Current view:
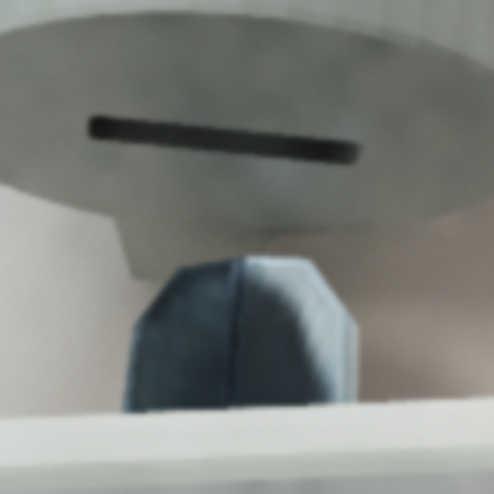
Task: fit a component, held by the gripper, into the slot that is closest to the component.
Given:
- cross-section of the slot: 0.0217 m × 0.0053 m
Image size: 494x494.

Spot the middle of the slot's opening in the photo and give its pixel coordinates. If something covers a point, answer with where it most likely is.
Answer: [224, 140]
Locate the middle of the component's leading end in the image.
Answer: [248, 263]
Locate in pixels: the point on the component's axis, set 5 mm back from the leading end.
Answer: [245, 315]
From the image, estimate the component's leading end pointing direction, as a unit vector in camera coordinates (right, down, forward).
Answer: [0.07, -0.95, 0.29]
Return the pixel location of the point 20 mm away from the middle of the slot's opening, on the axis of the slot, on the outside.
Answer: [205, 388]
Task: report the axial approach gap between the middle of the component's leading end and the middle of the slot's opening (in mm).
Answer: 3
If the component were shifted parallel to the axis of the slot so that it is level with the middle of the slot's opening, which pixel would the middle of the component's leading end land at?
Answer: [251, 226]
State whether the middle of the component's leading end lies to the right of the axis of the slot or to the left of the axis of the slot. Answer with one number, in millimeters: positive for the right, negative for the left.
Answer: 3
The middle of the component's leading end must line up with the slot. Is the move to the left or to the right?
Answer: Left
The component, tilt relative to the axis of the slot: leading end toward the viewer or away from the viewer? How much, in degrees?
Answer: 8° away
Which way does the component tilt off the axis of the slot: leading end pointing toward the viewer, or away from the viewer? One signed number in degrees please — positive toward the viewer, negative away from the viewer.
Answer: -8
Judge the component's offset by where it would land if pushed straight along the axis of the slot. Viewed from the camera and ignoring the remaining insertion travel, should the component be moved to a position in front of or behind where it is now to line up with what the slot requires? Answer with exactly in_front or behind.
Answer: in_front
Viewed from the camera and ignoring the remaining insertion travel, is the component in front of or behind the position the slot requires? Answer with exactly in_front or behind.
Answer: behind
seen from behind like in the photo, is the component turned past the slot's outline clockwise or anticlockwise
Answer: anticlockwise
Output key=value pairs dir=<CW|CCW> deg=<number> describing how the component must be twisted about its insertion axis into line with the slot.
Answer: dir=CW deg=25
